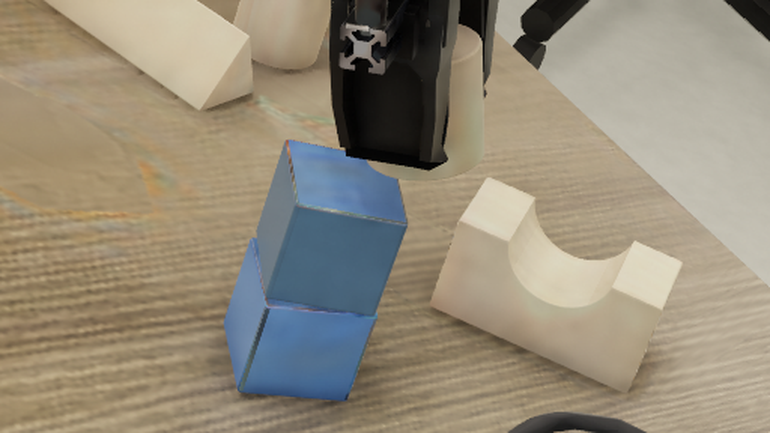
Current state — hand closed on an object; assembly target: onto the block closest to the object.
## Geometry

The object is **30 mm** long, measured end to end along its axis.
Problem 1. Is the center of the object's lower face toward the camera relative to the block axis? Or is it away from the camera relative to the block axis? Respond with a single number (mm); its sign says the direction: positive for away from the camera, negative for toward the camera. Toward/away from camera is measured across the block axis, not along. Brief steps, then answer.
Lower end at (425, 154), block at (346, 180)
Gap along the axis ≈ 15.4 mm
Pushed straight on, it lands at (406, 204)
Its miss has a component of 2.6 px toward the camera
Scale that way ≈ 2.07 px/mm
Offset = 2.6 / 2.07 = 1.3 mm
Answer: -1.3

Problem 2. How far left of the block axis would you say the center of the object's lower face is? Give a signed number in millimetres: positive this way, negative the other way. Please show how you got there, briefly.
Lower end at (425, 154), block at (346, 180)
Gap along the axis ≈ 15.4 mm
Pushed straight on, it lands at (406, 204)
Its miss has a component of 64.8 px right
Scale that way ≈ 4.01 px/mm
Offset = 64.8 / 4.01 = 16.2 mm
Answer: -16.2

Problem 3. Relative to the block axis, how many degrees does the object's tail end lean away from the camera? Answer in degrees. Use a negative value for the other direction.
1

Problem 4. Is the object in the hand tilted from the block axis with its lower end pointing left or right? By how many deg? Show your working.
Lower end at (425, 154)
10 mm back along its center line: (423, 117)
If it were straight, that would be at (437, 120)
The difference has a component of 14.1 px left
At about 4.12 px/mm, that's 14.1 / 4.12 = 3.4 mm
Its tail end leans asin(3.4 / 10) = 20° that way, so its lower end points right
Answer: Right, 20°
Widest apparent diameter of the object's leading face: 120 px
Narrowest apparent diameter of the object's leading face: 54 px
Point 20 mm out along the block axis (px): (369, 114)
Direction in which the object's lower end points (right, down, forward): [0.05, 0.88, 0.48]
